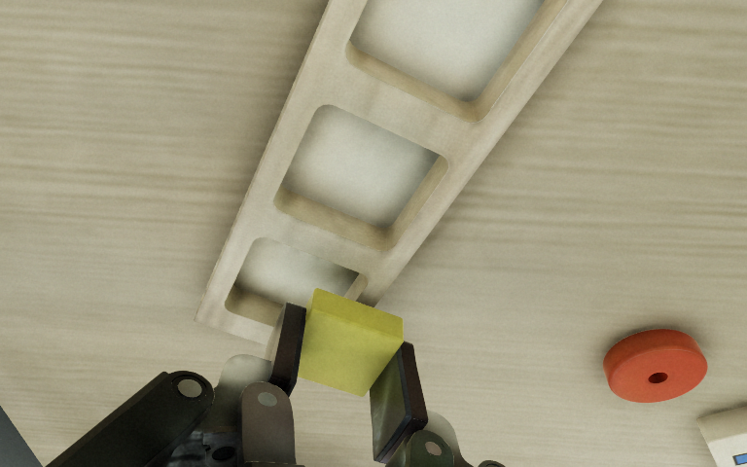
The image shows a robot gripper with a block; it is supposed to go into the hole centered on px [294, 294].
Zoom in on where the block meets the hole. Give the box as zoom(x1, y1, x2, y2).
zoom(140, 27, 580, 467)
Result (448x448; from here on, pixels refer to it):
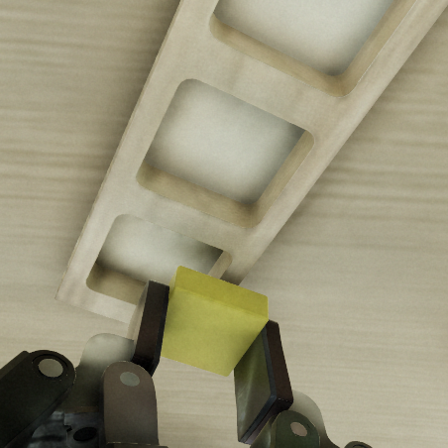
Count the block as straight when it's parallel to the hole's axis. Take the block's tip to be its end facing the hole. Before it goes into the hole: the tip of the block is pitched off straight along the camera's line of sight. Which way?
Away from the lens
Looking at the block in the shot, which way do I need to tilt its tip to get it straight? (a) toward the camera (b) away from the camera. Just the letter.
a
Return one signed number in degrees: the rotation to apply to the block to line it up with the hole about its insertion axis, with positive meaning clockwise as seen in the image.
2
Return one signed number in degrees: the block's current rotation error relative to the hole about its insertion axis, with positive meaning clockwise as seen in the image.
-2
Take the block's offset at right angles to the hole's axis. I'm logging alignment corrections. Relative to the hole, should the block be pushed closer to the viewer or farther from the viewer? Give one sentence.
It should be pushed closer to the viewer.
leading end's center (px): (205, 311)
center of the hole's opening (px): (157, 271)
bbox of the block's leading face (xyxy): [145, 263, 269, 353]
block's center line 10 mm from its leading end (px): (203, 334)
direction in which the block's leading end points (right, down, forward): [0.03, -0.58, 0.81]
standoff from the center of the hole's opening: 8 mm
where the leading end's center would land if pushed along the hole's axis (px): (207, 293)
